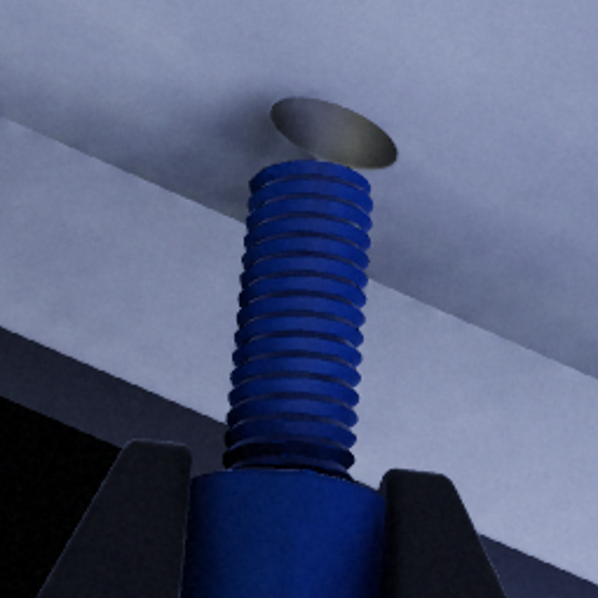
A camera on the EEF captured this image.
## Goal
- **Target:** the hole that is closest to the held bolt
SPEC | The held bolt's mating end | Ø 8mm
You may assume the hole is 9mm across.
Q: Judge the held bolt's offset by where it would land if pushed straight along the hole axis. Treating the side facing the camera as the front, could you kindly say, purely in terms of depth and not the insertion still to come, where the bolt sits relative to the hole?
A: In front of it
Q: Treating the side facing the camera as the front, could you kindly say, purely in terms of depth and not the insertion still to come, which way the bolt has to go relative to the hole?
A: Toward the back
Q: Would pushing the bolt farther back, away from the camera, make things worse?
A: No
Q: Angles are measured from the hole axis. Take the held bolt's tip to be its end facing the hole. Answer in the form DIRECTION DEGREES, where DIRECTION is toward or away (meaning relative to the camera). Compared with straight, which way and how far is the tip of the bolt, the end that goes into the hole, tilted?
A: away 3
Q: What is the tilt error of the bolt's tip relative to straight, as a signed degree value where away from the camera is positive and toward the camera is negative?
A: +3°
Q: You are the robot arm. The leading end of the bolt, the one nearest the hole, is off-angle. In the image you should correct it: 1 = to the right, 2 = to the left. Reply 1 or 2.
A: 1
